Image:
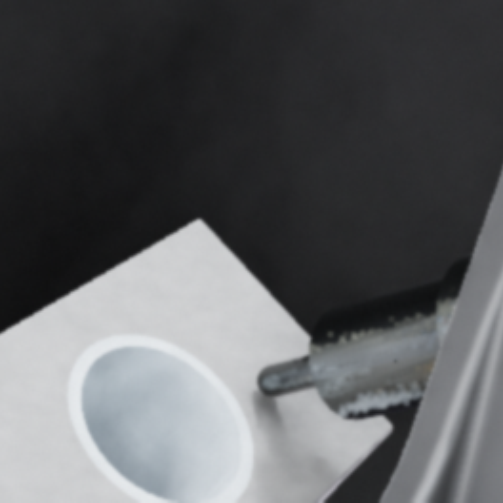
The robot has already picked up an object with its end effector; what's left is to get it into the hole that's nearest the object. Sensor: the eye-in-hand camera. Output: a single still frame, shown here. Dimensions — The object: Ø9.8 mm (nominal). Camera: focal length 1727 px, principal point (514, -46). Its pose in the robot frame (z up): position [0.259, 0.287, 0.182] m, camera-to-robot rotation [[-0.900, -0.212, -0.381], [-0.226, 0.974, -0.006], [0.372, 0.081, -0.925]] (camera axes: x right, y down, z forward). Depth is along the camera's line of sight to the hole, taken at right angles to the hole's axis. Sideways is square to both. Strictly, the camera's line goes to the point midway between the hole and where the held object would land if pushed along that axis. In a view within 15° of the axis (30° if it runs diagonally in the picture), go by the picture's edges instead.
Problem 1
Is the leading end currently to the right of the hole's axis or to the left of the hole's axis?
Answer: right
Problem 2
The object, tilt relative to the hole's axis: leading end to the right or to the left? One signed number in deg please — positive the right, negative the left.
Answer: -22
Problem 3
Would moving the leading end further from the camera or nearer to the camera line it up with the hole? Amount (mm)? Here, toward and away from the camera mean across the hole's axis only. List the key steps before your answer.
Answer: Leading end at (262, 383), hole at (163, 422)
Gap along the axis ≈ 0.8 mm
Pushed straight in, it lands at (256, 389)
Its miss has a component of 86.6 px further from the camera
Scale that way ≈ 9.56 px/mm
Offset = 86.6 / 9.56 = 9.1 mm
Final answer: 9.1 mm nearer
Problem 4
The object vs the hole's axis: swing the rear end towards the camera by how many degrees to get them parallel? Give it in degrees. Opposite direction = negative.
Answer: -15
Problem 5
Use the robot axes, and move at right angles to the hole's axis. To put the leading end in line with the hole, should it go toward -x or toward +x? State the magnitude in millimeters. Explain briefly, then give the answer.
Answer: Move to the right ≈ -3.3 mm, along [-0.79, 0.49, 0.37]
Move further from the camera ≈ -9.1 mm, along [-0.56, -0.33, -0.76]
x: -3.3 × -0.79 + -9.1 × -0.56 = 7.7 mm
Final answer: 7.7 mm +x
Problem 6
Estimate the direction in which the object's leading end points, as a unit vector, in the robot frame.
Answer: [0.39, 0.46, -0.79]
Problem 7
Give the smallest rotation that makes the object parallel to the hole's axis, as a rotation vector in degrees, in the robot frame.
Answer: [24, 1, 12]
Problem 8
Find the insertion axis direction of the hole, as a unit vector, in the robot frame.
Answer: [0.25, 0.81, -0.53]
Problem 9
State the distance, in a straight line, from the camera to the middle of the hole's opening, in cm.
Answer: 12.5 cm
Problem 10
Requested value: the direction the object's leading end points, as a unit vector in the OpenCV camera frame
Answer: [-0.76, 0.31, 0.58]
